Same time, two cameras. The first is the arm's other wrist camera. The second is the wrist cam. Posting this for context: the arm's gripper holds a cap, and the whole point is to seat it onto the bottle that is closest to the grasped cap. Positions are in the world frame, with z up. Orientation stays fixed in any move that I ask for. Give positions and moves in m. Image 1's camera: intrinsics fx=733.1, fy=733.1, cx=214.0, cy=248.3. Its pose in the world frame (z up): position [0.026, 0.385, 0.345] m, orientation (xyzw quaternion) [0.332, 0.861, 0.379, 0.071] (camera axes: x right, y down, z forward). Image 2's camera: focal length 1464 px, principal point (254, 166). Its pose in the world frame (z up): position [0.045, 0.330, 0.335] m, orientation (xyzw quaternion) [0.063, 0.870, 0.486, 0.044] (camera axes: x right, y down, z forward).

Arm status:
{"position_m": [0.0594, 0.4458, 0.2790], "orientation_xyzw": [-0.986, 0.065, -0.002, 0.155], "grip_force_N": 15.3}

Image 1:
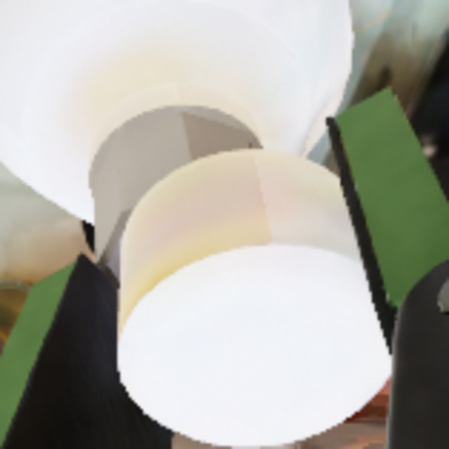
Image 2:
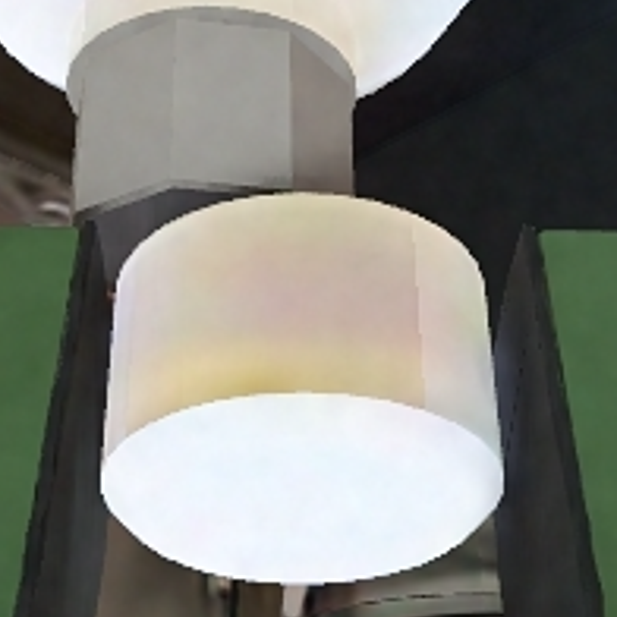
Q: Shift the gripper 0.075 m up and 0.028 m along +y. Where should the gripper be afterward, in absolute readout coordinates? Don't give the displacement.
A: [0.0594, 0.4738, 0.3540]
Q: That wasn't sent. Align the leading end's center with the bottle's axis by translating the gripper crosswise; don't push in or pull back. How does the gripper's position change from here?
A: [0.0087, 0.0004, 0.0000]
